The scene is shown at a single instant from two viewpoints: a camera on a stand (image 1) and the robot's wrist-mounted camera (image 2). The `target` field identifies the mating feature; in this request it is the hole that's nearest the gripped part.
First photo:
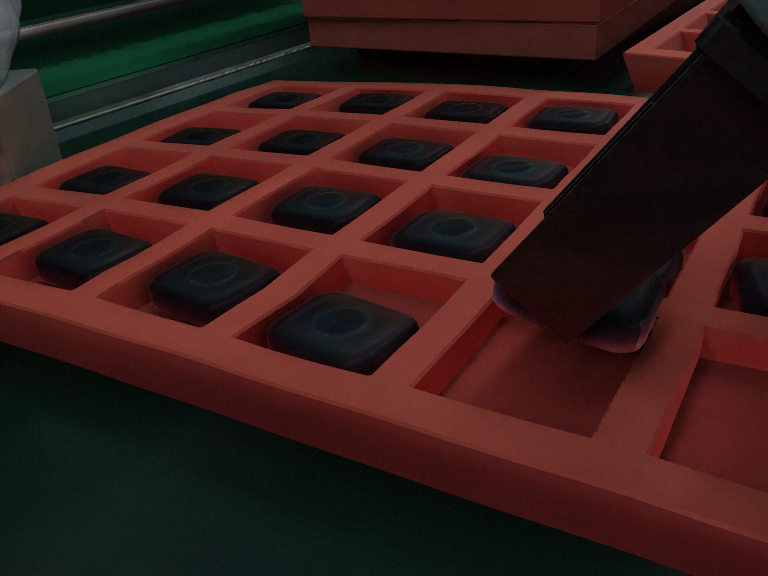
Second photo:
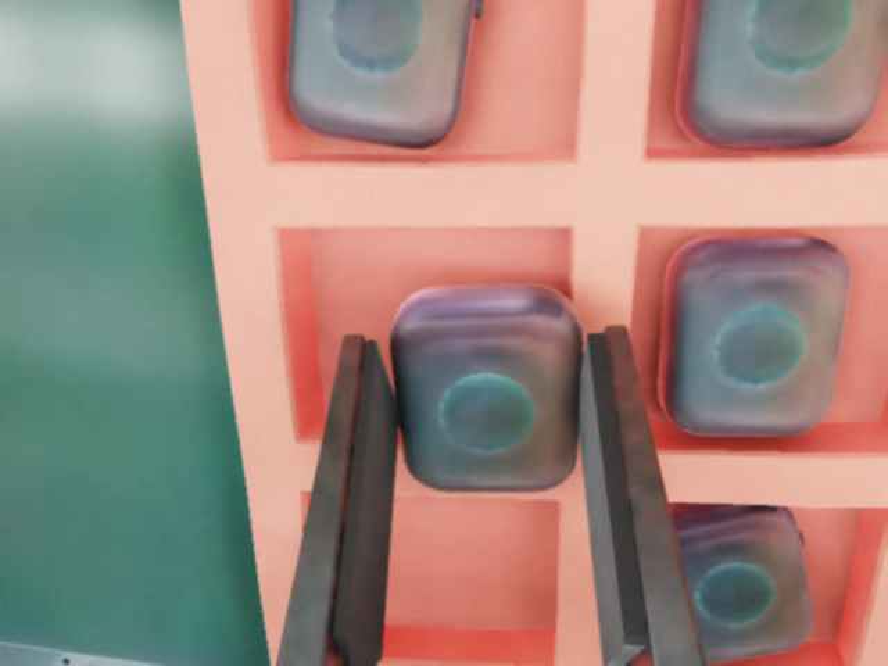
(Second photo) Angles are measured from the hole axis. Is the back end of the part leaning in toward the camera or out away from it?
away
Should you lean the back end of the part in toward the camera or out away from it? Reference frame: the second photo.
toward
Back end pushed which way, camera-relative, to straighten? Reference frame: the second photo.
Toward the camera.
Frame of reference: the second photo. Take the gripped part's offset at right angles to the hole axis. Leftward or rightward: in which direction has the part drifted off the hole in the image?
Rightward
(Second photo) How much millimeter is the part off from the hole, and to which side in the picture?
15.8 mm to the right
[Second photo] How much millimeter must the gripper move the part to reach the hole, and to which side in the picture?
15.8 mm to the left
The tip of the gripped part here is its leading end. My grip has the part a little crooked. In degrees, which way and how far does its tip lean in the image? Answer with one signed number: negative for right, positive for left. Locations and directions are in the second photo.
2°
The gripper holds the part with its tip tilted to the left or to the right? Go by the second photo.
The tip is tilted to the left.
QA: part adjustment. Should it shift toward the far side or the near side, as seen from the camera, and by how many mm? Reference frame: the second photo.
Near side, 2.5 mm
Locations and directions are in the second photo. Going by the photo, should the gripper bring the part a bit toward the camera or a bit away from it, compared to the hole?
A bit toward the camera, 2.5 mm.
